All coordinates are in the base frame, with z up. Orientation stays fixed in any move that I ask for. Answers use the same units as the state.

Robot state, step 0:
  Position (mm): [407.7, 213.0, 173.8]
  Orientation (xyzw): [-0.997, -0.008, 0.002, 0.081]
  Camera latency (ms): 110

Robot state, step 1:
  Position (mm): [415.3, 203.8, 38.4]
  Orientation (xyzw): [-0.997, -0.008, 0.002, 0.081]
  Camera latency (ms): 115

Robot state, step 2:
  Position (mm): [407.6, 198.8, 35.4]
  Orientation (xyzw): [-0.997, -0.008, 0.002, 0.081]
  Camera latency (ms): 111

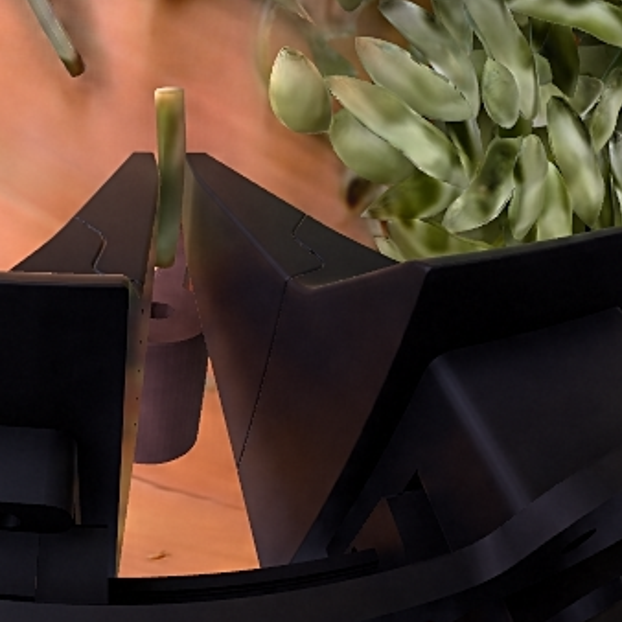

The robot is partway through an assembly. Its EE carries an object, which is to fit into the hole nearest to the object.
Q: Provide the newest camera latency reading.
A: 111 ms
